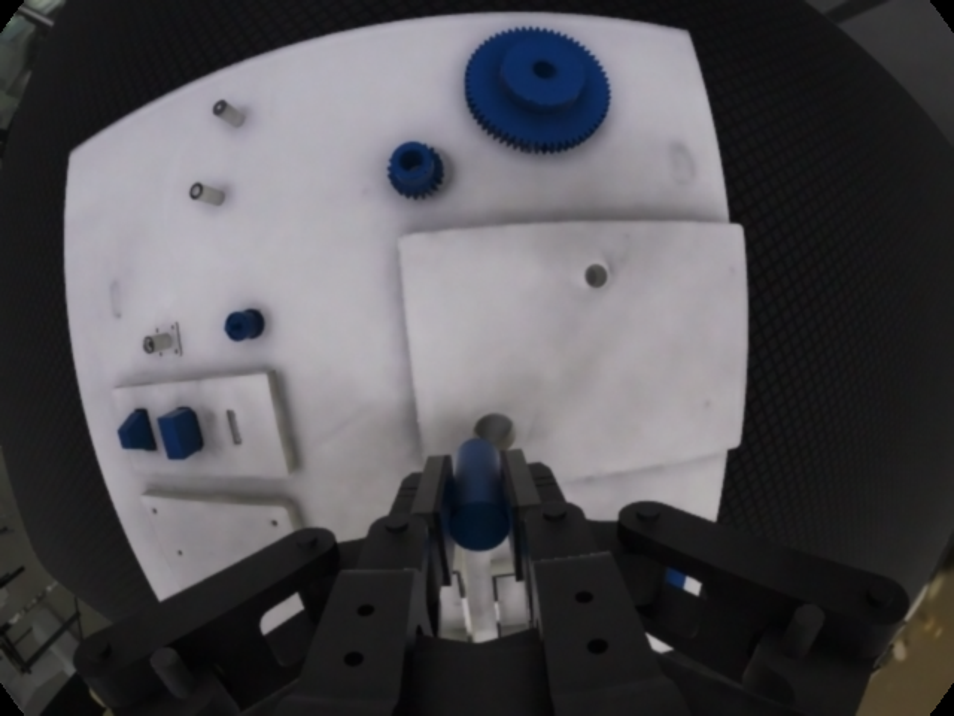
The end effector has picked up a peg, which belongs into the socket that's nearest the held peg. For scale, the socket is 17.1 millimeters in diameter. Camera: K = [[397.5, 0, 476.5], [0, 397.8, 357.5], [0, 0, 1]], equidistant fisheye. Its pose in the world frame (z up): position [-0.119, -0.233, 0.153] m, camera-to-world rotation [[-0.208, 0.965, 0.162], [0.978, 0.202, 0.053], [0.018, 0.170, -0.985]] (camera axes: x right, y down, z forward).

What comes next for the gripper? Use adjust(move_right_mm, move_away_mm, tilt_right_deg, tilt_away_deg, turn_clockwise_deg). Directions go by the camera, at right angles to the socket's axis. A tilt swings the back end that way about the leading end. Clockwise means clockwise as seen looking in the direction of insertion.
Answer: adjust(7.5, -2.8, 0, 2, 0)
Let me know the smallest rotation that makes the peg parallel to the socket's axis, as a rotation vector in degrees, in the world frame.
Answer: [-1, 2, 0]
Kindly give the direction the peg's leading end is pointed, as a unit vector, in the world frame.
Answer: [0.03, 0.02, -1.00]
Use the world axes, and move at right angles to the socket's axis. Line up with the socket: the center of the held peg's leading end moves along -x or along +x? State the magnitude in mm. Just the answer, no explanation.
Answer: 5 mm -x
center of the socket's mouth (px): x=494, y=434
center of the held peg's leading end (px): x=477, y=457
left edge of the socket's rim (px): x=473, y=436
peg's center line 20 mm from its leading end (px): x=478, y=480
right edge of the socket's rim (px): x=515, y=431
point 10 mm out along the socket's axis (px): x=496, y=443
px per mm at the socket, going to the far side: 2.3
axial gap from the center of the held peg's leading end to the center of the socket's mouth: 15 mm
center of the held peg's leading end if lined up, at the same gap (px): x=496, y=448
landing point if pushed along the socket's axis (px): x=476, y=442
